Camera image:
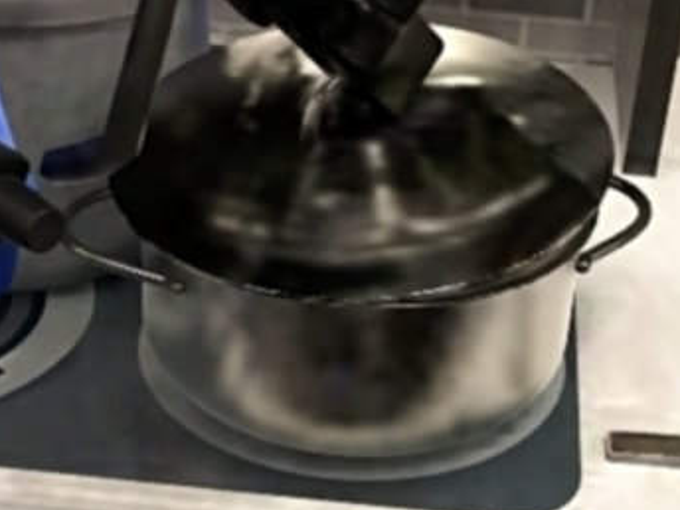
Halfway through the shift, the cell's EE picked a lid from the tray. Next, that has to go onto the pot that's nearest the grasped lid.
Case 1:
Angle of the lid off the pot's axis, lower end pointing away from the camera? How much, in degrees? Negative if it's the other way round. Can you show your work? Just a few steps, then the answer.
If it were straight, the lid would be seen about 62° from end-on
It's seen about 57° from end-on
Its top leans 62 - 57 = 5° nearer to the camera, so its lower end points further from the camera
=> 5

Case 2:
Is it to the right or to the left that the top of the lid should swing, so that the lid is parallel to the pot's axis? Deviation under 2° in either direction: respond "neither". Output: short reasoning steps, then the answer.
Lower end at (360, 148)
10 mm back along its center line: (358, 112)
If it were straight, that would be at (362, 110)
The difference has a component of 3.3 px to the left
At about 4.27 px/mm, that's 3.3 / 4.27 = 0.8 mm
Its top leans asin(0.8 / 10) = 5° that way, so its lower end points to the right
=> Right

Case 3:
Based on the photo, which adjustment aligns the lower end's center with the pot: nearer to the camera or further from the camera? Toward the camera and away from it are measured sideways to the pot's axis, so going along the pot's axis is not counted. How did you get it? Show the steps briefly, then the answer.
Lower end at (360, 148), pot at (364, 177)
Gap along the axis ≈ 22.0 mm
Pushed straight on, it lands at (355, 228)
Its miss has a component of 51.3 px nearer to the camera
Scale that way ≈ 1.96 px/mm
Offset = 51.3 / 1.96 = 26.2 mm
=> Further

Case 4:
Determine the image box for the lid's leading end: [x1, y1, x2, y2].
[107, 25, 614, 304]

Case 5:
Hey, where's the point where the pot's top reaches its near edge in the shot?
(356, 306)

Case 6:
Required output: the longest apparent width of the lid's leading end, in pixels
507

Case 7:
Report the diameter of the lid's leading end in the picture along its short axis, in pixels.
277

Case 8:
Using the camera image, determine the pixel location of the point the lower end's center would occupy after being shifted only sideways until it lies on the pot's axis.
(369, 100)
